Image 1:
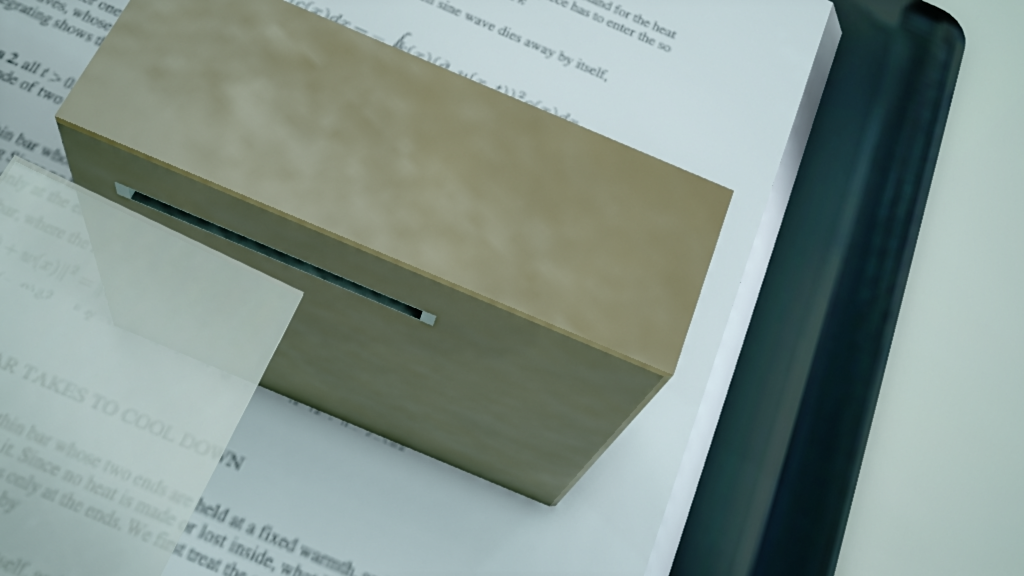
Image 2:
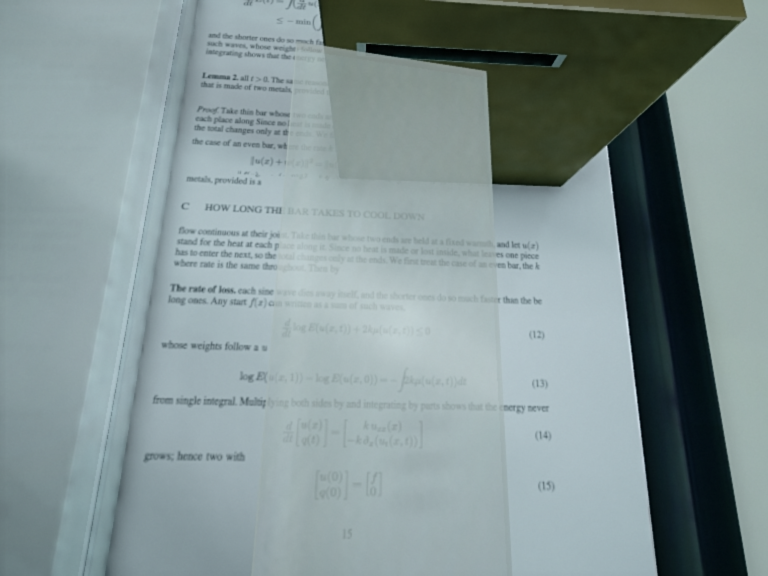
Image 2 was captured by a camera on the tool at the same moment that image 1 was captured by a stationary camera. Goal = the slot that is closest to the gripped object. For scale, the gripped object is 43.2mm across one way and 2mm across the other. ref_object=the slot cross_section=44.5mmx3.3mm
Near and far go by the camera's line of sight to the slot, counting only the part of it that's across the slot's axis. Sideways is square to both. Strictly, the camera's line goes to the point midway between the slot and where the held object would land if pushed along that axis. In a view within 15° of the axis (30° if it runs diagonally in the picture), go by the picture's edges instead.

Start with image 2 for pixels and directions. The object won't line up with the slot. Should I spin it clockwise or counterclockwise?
Spin it 6° counterclockwise.
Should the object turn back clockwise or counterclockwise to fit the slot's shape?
counterclockwise
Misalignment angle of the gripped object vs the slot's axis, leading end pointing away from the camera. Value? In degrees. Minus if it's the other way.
1
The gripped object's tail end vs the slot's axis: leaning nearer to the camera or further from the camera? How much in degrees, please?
Nearer, 1 deg
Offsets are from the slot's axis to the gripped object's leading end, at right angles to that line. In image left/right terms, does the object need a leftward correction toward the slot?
No
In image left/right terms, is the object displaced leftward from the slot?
Yes
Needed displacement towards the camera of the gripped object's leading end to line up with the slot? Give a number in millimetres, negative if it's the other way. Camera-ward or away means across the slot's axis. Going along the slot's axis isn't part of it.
-3.8
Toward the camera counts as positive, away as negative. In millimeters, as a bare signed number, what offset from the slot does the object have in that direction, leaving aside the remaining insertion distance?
3.8
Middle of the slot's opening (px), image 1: [275, 254]
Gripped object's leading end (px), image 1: [161, 227]
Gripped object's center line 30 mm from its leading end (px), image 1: [50, 415]
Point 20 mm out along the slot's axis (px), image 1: [212, 376]
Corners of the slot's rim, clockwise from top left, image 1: [128, 187], [422, 311], [419, 319], [130, 198]
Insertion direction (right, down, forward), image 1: [0.34, -0.83, 0.44]
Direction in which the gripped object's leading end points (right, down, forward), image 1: [0.34, -0.83, 0.45]
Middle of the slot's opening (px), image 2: [461, 55]
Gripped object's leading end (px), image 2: [394, 60]
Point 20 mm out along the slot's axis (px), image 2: [464, 131]
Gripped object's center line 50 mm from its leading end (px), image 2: [391, 274]
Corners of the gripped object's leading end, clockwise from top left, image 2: [296, 41], [486, 71], [482, 77], [296, 49]
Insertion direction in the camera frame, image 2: [0.01, -0.98, 0.21]
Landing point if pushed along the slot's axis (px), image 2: [394, 48]
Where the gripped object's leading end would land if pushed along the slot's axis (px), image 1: [172, 208]
